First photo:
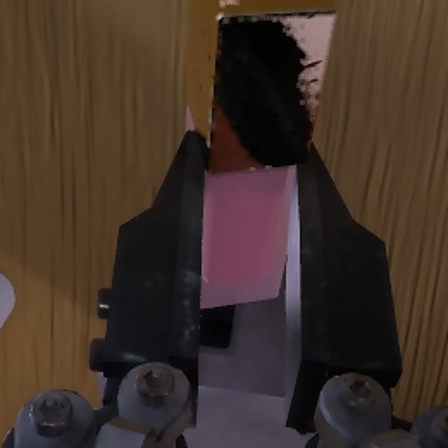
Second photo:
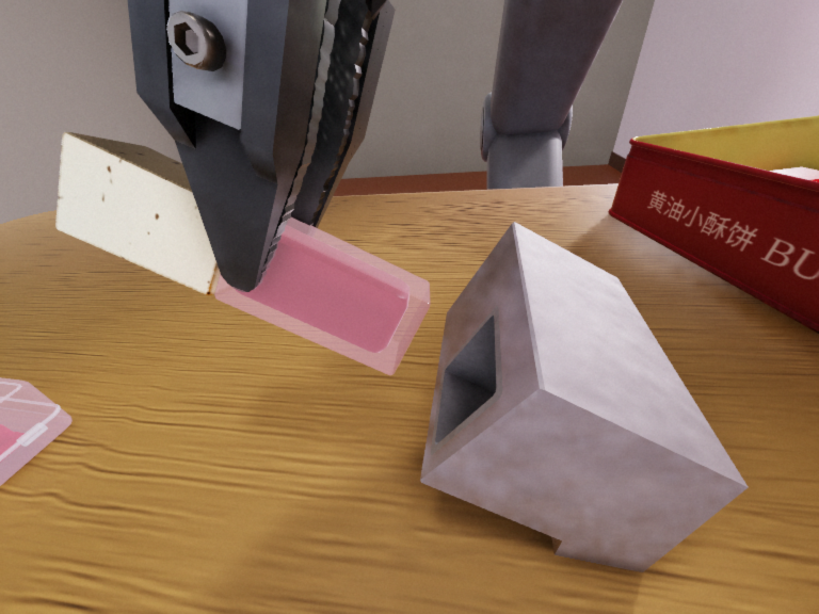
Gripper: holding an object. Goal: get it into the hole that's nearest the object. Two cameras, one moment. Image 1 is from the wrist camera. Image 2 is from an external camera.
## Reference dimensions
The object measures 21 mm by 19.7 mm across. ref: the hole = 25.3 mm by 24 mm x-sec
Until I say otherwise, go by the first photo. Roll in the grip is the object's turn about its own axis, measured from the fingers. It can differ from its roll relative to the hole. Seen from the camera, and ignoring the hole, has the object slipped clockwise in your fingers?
No
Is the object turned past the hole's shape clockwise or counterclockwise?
counterclockwise
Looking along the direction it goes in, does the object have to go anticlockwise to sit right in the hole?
No
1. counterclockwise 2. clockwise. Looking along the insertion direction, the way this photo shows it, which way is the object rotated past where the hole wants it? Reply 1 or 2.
1
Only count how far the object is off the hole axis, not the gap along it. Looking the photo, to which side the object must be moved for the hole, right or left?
Left
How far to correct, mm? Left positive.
9.2 mm
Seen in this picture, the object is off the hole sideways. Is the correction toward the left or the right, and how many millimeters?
Toward the left, 9.2 mm
